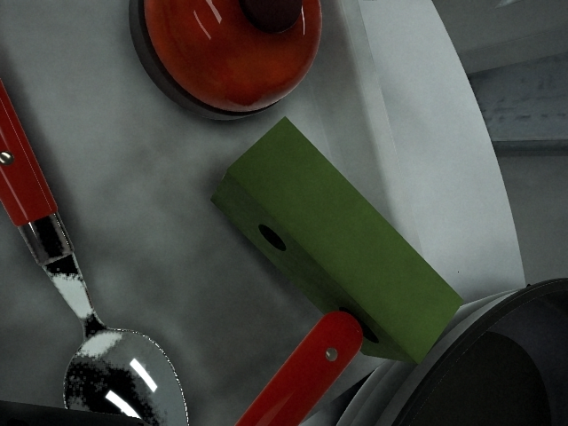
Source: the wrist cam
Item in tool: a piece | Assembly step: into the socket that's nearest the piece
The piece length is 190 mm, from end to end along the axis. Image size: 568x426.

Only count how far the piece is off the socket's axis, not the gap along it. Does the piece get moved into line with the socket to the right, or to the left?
right

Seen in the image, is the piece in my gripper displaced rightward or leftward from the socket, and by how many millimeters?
Leftward, 3.0 mm

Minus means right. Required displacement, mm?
-3.0 mm

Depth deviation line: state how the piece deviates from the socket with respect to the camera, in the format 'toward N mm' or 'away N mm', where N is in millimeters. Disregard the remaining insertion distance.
toward 3.9 mm

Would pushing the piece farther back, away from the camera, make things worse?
No

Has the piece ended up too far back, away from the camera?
No
